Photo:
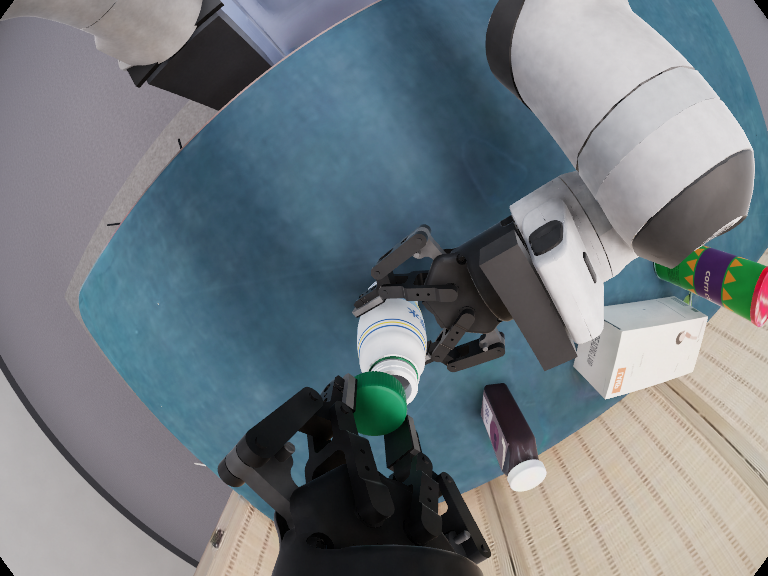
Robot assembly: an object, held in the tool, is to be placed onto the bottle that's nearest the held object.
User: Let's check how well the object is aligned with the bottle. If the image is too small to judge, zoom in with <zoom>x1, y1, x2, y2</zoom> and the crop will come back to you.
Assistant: <zoom>290, 320, 440, 470</zoom>
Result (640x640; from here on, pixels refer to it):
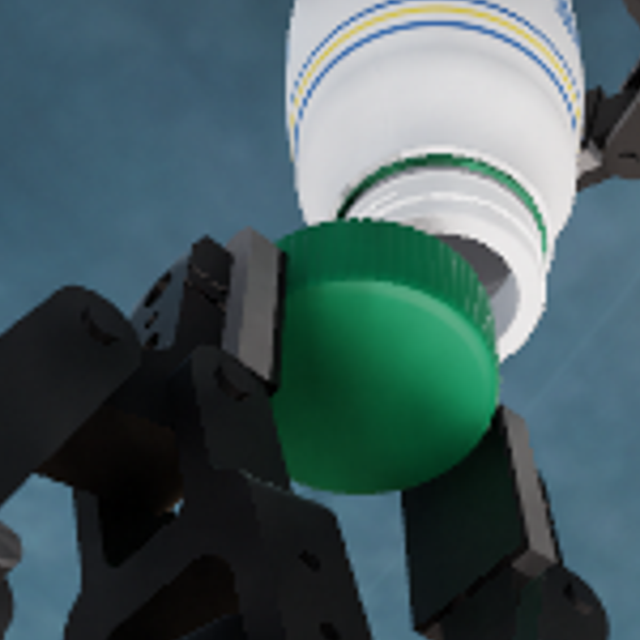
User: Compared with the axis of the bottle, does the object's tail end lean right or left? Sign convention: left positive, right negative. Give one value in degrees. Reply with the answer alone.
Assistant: -2
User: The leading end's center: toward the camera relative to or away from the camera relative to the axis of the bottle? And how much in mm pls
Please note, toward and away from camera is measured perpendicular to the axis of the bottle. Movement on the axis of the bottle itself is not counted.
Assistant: Toward, 2.2 mm
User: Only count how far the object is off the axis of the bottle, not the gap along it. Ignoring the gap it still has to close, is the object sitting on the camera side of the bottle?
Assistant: Yes
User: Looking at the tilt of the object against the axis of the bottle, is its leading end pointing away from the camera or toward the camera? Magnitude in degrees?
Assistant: Away, 2°
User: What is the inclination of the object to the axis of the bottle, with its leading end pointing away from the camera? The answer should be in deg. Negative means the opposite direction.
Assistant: +2
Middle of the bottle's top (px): (439, 299)
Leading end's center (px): (359, 331)
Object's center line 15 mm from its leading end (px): (359, 388)
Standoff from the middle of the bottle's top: 12.2 mm
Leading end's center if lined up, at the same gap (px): (441, 344)
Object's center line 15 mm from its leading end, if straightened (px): (355, 391)
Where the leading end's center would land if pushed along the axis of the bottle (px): (362, 287)
